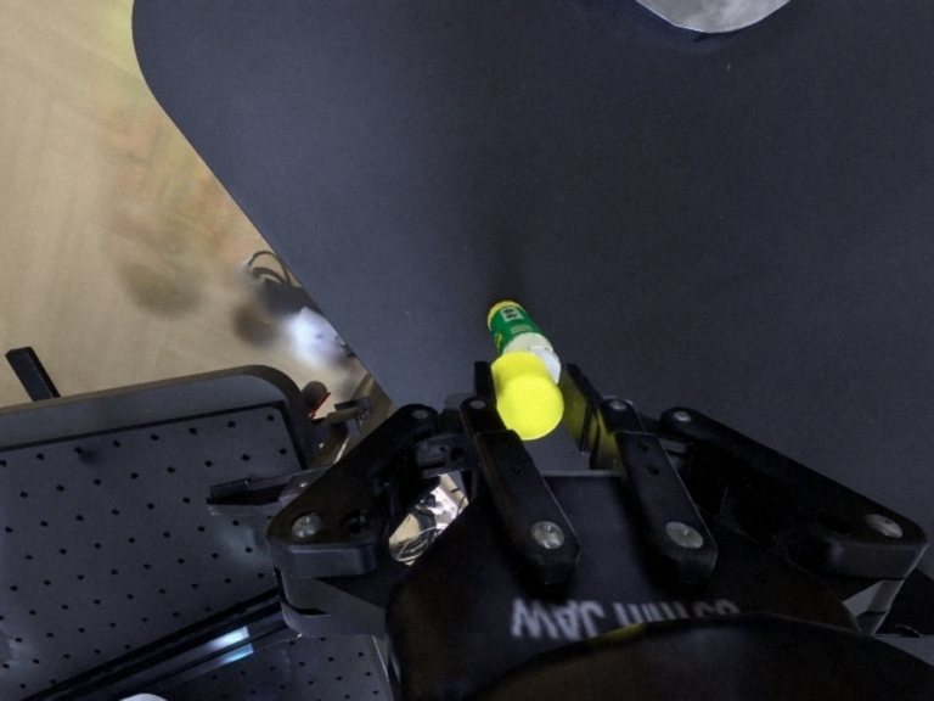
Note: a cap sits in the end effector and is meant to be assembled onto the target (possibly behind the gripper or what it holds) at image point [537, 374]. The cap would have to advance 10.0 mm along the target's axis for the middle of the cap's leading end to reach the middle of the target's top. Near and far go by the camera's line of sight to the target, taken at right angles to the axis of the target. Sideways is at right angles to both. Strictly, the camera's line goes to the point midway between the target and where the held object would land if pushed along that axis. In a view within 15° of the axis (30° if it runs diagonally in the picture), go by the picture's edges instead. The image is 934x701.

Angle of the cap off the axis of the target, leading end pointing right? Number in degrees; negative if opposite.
1

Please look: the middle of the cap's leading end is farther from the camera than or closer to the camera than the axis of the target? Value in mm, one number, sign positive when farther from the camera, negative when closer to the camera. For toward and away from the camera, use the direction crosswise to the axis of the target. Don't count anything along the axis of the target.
-6.3

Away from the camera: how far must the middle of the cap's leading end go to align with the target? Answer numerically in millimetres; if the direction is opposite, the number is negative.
6.3

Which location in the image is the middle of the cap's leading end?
(517, 380)

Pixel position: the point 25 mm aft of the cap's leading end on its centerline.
(526, 405)

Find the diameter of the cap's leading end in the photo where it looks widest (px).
64 px

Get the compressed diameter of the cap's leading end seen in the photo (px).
57 px

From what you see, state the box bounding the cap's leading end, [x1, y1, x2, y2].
[486, 351, 549, 408]

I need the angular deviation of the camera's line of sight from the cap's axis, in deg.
26°

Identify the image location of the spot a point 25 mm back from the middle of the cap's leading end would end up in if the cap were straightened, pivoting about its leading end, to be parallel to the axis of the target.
(527, 404)

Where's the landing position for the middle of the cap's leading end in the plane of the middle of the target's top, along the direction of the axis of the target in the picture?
(514, 372)
